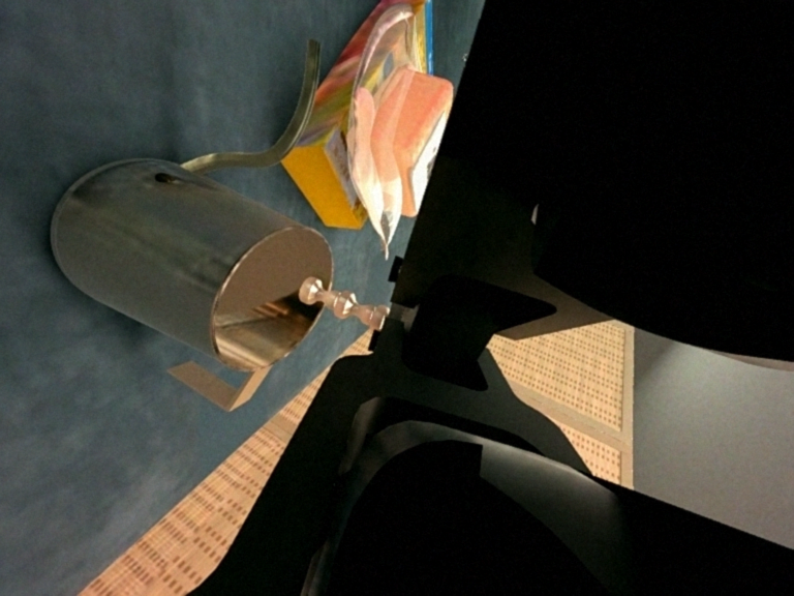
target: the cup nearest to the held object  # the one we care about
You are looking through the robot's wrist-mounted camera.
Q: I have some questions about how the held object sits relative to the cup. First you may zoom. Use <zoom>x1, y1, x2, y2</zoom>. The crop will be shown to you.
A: <zoom>140, 130, 470, 460</zoom>
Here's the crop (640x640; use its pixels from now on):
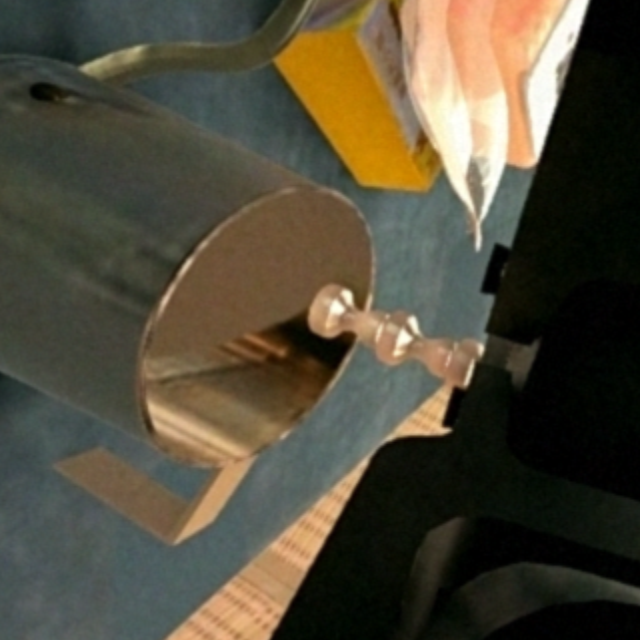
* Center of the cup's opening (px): (284, 330)
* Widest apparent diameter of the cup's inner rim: 299 px
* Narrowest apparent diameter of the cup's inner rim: 182 px
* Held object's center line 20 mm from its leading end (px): (403, 340)
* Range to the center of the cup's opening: 12.5 cm
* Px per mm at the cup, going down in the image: 4.6
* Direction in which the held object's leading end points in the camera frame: [-0.92, -0.36, 0.15]
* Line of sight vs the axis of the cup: 55.2°
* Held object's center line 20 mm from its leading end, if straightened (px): (398, 343)
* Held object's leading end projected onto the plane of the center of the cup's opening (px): (302, 297)

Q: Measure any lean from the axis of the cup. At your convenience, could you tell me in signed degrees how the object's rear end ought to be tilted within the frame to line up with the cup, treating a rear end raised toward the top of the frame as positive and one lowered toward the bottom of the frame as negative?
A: -3.2°

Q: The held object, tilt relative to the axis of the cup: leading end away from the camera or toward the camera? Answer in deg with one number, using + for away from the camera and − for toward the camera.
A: -6.3
